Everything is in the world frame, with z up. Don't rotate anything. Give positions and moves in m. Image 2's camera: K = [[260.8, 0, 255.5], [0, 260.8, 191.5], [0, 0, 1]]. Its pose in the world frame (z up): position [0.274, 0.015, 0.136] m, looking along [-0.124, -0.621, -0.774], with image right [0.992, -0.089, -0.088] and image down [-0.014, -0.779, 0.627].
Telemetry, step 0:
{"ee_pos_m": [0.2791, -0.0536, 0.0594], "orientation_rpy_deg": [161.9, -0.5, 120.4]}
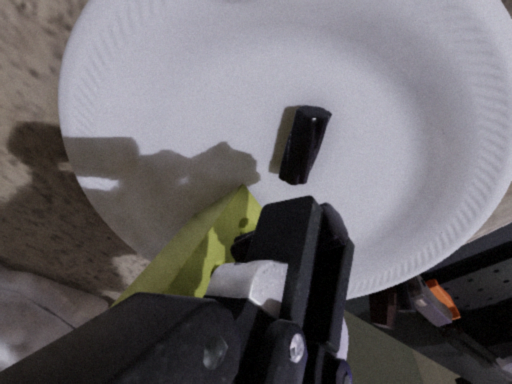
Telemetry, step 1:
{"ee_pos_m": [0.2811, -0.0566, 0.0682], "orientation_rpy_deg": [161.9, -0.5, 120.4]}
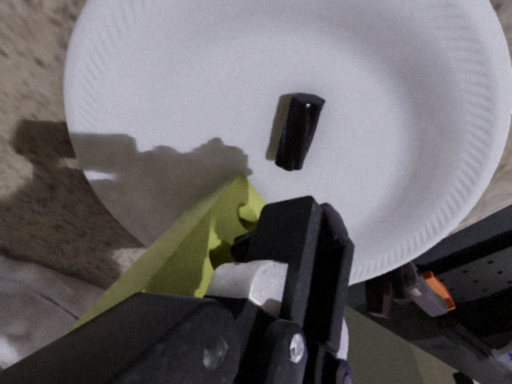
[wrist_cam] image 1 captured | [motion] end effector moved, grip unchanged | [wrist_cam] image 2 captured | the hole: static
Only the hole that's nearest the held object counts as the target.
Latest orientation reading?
[161.9, -0.5, 120.4]
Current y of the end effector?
-0.0566
